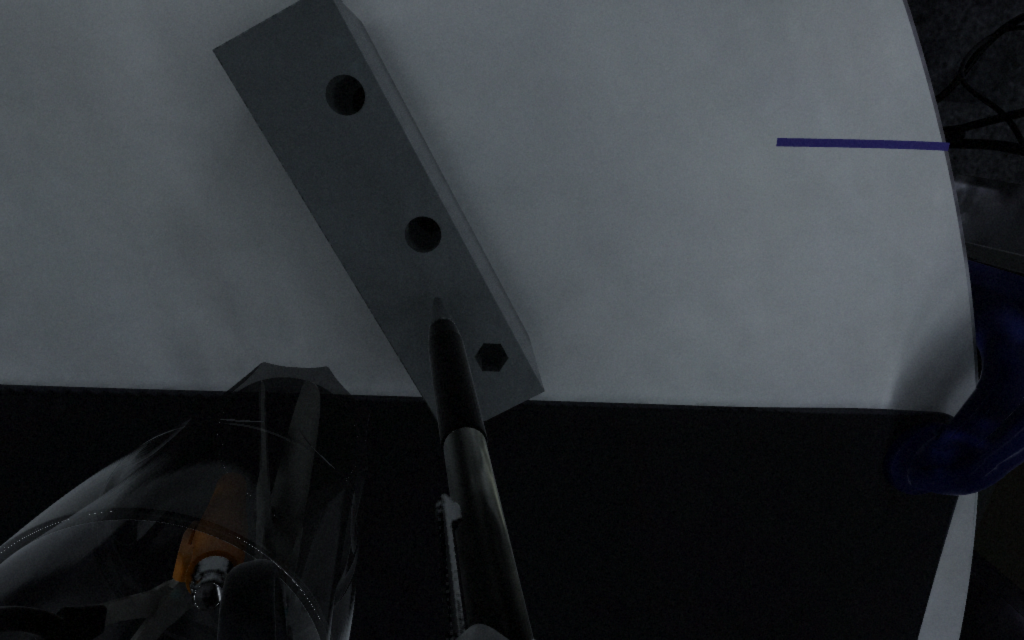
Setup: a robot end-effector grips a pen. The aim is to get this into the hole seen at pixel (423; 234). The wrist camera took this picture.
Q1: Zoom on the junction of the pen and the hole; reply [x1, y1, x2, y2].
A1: [280, 120, 560, 400]
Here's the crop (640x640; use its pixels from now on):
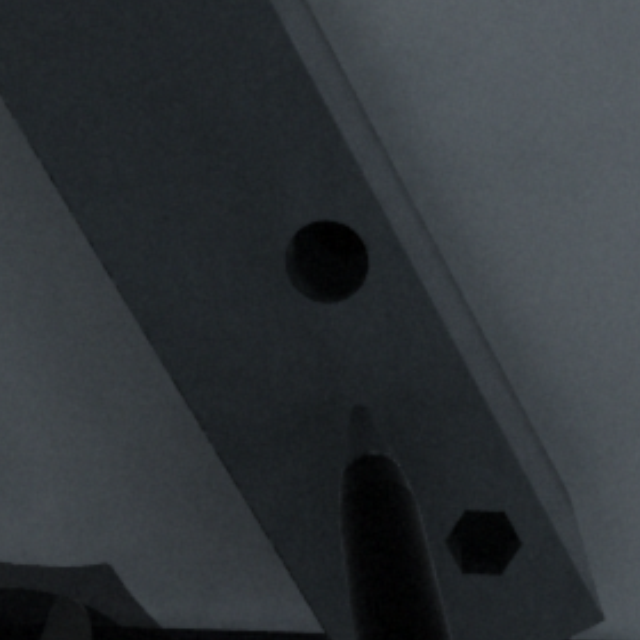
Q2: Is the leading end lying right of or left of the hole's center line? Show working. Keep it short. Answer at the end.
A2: Leading end at (359, 412), hole at (326, 262)
Gap along the axis ≈ 3.9 mm
Pushed straight in, it lands at (360, 405)
Its miss has a component of 28.7 px right
Scale that way ≈ 8.22 px/mm
Offset = 28.7 / 8.22 = 3.5 mm
Answer: right
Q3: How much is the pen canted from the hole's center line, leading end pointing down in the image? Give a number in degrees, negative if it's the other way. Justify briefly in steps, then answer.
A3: Leading end at (359, 412)
30 mm back along its center line: (380, 525)
If it were straight, that would be at (344, 486)
The difference has a component of 41.5 px down in the image
At about 9.27 px/mm, that's 41.5 / 9.27 = 4.5 mm
Its tail end leans asin(4.5 / 30) = 9° that way, so its leading end points up in the image
Answer: -9
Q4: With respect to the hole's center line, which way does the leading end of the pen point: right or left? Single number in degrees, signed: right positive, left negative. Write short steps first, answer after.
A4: Leading end at (359, 412)
30 mm back along its center line: (380, 525)
If it were straight, that would be at (344, 486)
The difference has a component of 34.9 px right
At about 9.79 px/mm, that's 34.9 / 9.79 = 3.6 mm
Its tail end leans asin(3.6 / 30) = 7° that way, so its leading end points left
Answer: -7
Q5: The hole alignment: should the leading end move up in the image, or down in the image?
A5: up
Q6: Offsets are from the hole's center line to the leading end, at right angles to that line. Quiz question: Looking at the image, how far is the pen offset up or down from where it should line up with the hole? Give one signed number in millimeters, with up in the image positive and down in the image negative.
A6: -17.8 mm
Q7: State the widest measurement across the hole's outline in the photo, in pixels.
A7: 84 px
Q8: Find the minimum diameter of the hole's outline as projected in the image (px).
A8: 81 px
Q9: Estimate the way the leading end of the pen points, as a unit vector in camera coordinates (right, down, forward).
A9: [-0.18, -0.42, 0.89]
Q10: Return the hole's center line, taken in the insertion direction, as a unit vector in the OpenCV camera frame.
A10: [-0.06, -0.28, 0.96]
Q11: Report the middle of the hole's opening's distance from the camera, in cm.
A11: 18.0 cm
